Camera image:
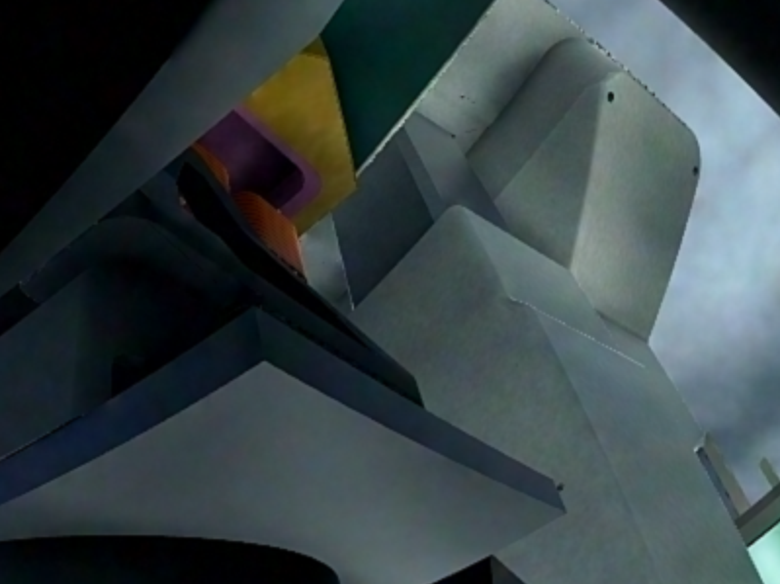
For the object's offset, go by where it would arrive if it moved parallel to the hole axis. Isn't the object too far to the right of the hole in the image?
No
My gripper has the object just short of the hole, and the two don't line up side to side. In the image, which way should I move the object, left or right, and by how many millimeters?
Right, 4.9 mm
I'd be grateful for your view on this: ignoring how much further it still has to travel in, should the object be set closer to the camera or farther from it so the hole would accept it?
farther
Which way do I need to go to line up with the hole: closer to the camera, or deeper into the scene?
Deeper into the scene.
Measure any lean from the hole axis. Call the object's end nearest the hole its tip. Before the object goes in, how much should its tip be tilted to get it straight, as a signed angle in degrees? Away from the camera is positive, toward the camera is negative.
+2.9°
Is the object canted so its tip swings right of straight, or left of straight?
Left
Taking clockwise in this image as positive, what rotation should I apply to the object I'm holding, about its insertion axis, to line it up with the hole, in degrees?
-1.8°
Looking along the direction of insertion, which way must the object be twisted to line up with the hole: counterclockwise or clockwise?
counterclockwise
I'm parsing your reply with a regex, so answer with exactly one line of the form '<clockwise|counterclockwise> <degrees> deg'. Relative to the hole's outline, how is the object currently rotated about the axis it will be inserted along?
clockwise 1.8 deg
